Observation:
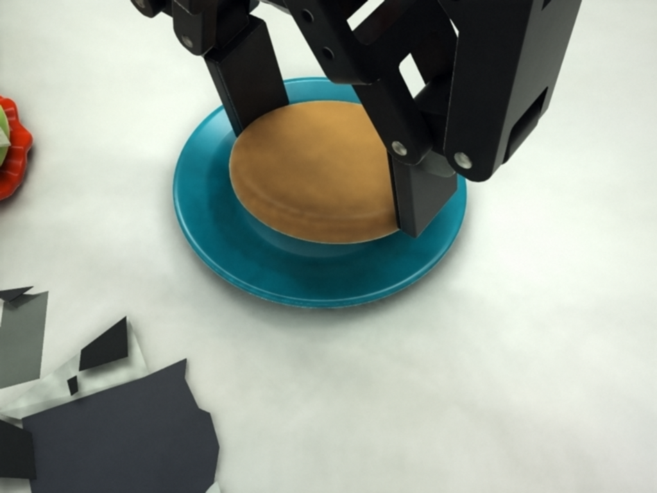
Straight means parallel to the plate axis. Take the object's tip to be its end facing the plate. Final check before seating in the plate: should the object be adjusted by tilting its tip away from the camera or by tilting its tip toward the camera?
It should be adjusted by tilting its tip 12° away from the camera.

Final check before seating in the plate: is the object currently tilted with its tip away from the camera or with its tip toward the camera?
It is tilted with its tip 12° toward the camera.

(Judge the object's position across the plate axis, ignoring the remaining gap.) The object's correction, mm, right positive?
-4.2 mm

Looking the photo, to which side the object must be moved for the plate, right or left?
Left

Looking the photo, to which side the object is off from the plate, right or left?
Right

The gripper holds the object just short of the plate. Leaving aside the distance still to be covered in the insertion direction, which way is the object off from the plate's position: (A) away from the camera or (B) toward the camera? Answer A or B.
B

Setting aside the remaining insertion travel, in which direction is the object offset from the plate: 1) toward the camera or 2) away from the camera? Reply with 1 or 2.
1

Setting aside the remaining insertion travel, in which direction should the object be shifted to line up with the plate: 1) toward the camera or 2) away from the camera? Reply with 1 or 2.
2
